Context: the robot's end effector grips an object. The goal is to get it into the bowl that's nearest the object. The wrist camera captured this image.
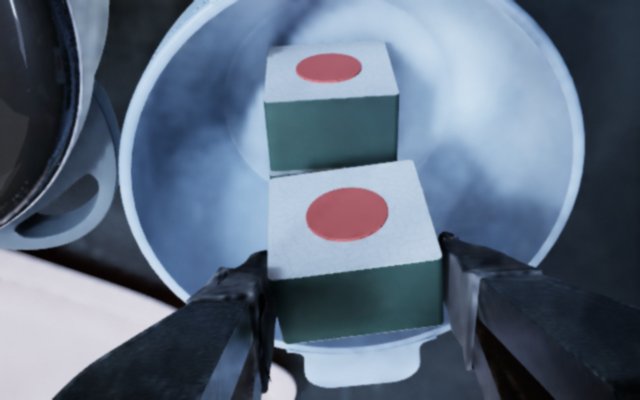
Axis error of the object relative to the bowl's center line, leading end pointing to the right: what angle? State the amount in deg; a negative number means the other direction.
1
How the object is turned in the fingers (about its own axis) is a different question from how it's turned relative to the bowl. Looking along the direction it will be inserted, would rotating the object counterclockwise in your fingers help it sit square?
No
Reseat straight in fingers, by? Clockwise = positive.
+5°
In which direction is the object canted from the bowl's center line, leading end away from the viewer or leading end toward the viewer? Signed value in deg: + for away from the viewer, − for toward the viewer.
-2
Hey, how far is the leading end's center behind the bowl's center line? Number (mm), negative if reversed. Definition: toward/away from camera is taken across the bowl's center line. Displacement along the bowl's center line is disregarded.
-1
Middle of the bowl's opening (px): (355, 195)
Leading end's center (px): (345, 200)
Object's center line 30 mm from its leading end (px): (355, 284)
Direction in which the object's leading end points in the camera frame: [-0.05, -0.61, 0.79]
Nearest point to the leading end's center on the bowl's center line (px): (356, 200)
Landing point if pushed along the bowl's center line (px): (344, 195)
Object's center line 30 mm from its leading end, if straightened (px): (357, 280)
